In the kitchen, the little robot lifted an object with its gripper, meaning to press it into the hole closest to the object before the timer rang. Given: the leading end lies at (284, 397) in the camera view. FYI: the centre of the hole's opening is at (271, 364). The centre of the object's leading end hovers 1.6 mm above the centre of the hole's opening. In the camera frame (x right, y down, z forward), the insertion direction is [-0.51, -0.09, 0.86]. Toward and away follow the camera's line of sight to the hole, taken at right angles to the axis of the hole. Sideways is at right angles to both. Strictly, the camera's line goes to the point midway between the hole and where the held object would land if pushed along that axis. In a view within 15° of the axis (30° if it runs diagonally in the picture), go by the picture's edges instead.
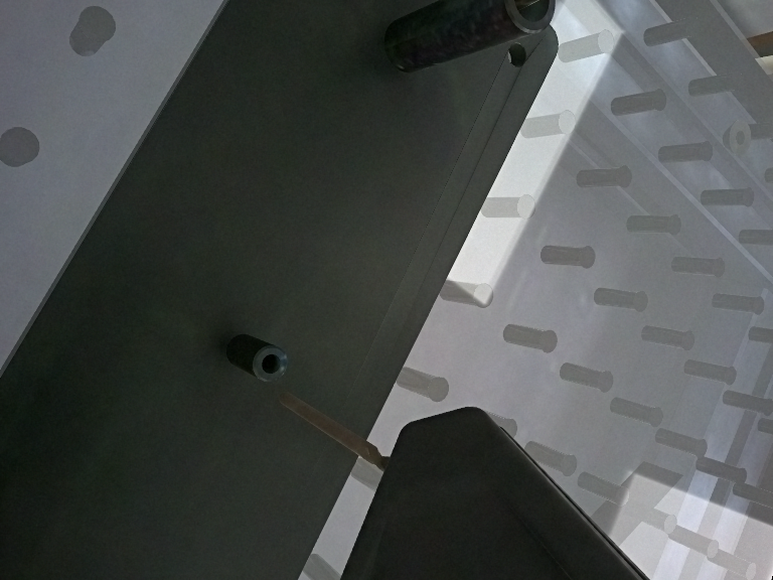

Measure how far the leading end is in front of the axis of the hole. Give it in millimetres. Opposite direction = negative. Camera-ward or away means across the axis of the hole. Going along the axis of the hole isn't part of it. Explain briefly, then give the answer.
Leading end at (284, 397), hole at (271, 364)
Gap along the axis ≈ 1.6 mm
Pushed straight in, it lands at (281, 395)
Its miss has a component of 23.6 px away from the viewer
Scale that way ≈ 5.2 px/mm
Offset = 23.6 / 5.2 = 4.5 mm
Answer: -4.5
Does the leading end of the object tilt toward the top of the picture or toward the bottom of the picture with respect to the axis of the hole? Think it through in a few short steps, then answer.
Leading end at (284, 397)
30 mm back along its center line: (368, 452)
If it were straight, that would be at (369, 444)
The difference has a component of 7.5 px toward the bottom of the picture
At about 7.39 px/mm, that's 7.5 / 7.39 = 1.0 mm
Its tail end leans asin(1.0 / 30) = 2° that way, so its leading end points toward the top of the picture
Answer: up
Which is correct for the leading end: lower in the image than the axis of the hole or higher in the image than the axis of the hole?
lower
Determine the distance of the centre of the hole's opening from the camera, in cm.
12.7 cm
